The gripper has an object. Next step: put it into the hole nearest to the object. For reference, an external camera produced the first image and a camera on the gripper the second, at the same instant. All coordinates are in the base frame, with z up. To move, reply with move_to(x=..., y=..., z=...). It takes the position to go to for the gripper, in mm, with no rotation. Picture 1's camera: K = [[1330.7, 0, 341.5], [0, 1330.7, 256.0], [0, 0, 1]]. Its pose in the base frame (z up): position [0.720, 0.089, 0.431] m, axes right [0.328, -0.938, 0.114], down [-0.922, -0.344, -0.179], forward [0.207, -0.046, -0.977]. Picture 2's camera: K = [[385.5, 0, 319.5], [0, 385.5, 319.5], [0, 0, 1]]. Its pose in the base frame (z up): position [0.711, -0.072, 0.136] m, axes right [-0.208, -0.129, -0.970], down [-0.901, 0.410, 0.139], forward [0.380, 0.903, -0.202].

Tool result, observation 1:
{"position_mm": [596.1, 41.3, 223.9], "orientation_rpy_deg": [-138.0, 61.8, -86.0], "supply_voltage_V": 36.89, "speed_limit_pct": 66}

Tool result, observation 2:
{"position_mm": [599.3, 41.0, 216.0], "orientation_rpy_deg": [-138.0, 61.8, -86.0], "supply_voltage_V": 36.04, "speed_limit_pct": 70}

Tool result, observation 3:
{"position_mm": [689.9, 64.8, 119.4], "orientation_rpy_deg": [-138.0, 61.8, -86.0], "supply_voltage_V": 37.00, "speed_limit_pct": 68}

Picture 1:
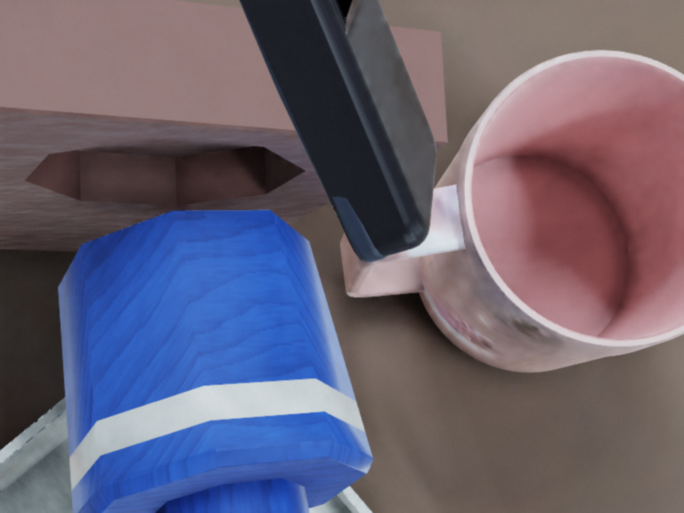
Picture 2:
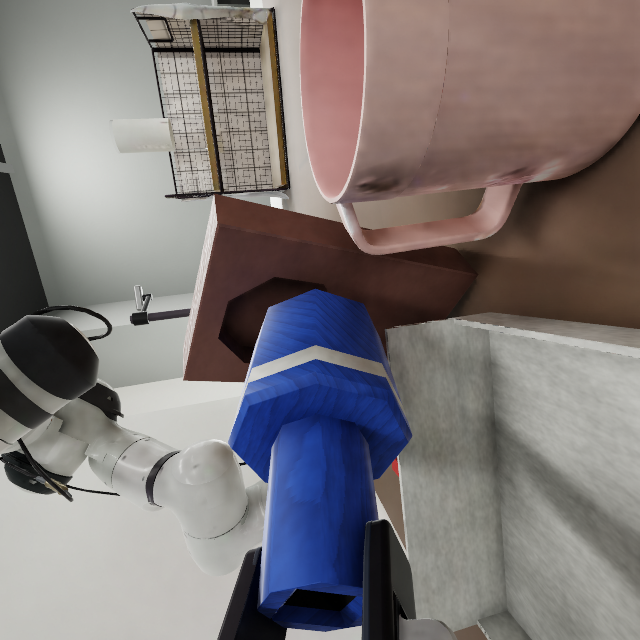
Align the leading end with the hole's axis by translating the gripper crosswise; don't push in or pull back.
move_to(x=688.4, y=68.5, z=135.0)

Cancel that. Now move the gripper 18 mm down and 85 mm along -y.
move_to(x=689.9, y=-20.2, z=101.4)

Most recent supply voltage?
37.00 V
